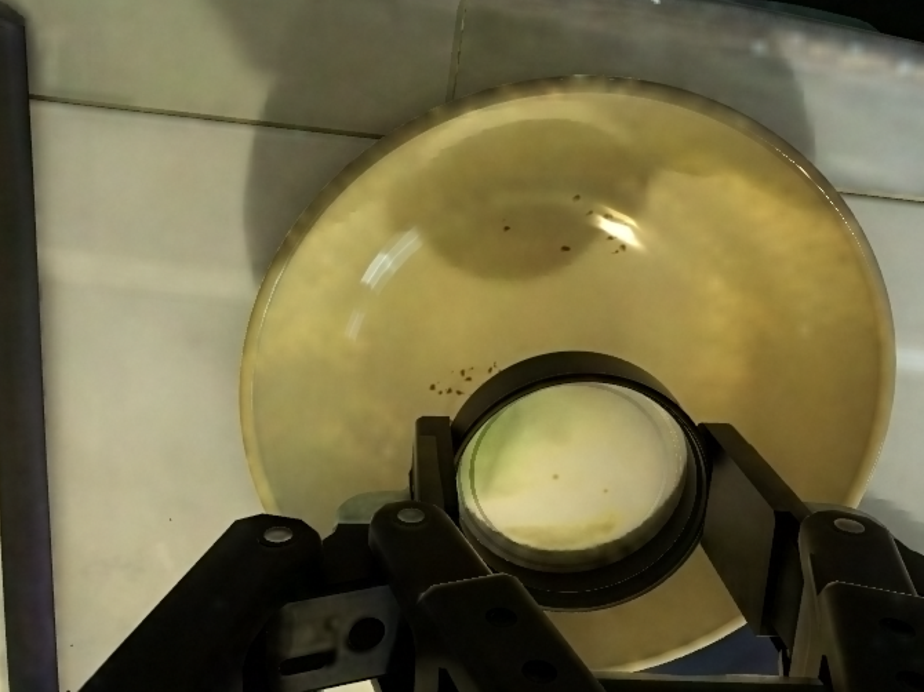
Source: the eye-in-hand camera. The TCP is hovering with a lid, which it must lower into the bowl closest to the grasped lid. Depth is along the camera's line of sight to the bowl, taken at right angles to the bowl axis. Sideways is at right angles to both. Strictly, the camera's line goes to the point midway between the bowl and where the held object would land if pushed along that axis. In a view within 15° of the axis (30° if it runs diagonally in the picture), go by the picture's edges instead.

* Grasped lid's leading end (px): (566, 465)
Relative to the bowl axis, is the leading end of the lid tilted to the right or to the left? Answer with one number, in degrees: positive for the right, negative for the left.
1
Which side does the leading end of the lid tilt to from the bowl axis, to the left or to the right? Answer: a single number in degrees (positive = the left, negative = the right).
-1
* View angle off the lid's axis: 31 degrees
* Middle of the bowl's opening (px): (565, 411)
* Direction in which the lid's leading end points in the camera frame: [0.01, -0.31, 0.95]
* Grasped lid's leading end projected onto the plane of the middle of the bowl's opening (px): (548, 421)
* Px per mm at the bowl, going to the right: 4.6
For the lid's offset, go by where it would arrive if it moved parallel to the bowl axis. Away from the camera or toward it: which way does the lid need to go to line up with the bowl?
toward
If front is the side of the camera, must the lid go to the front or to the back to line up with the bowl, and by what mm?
To the front, 0.8 mm.
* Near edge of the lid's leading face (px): (519, 359)
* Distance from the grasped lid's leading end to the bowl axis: 4.5 mm
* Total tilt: 2 degrees
